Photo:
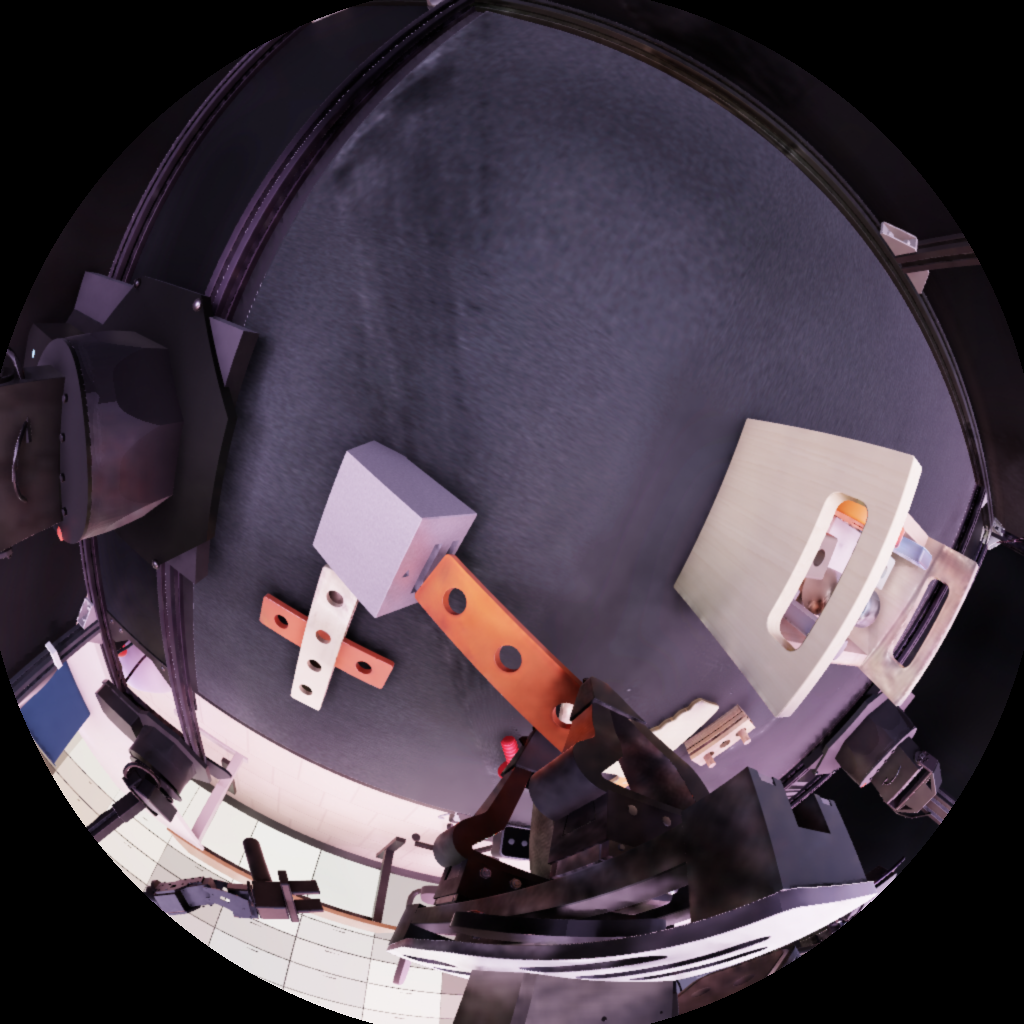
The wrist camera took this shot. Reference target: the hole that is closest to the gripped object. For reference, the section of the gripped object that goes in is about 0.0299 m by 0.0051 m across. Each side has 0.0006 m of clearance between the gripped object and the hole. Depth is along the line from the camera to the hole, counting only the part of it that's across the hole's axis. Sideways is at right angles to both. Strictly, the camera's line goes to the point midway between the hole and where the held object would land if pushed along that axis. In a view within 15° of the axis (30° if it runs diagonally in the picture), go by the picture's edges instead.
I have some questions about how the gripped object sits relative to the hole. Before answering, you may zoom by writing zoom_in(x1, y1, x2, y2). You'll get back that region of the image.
zoom_in(320, 480, 610, 770)
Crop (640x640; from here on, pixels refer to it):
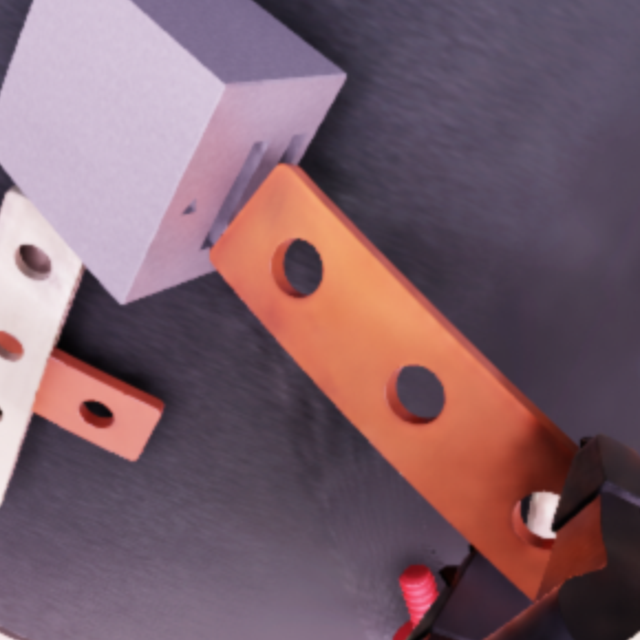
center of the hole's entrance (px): (233, 196)
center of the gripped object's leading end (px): (248, 208)
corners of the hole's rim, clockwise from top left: (254, 142), (271, 139), (216, 245), (198, 250)
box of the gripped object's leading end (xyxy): [205, 159, 292, 255]
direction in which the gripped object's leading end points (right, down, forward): [-0.69, -0.63, 0.36]
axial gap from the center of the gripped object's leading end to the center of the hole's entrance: 4.4 mm
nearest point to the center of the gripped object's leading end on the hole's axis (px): (247, 209)
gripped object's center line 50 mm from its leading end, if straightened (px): (421, 359)
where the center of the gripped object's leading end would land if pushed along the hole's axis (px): (234, 196)
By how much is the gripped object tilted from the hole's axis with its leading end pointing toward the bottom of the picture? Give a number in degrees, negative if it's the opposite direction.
-6
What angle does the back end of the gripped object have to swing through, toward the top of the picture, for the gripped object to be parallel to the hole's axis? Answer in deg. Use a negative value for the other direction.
6
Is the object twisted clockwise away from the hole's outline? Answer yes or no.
Yes
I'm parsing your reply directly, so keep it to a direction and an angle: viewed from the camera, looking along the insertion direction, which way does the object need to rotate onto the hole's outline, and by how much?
counterclockwise 9°
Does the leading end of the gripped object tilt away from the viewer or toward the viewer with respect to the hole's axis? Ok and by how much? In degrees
0°
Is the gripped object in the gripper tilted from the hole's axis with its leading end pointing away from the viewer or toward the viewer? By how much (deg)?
0°
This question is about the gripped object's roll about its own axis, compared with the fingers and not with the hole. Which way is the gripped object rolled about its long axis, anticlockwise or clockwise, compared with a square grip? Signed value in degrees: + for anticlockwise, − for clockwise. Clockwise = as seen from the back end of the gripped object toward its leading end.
-10
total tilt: 6°
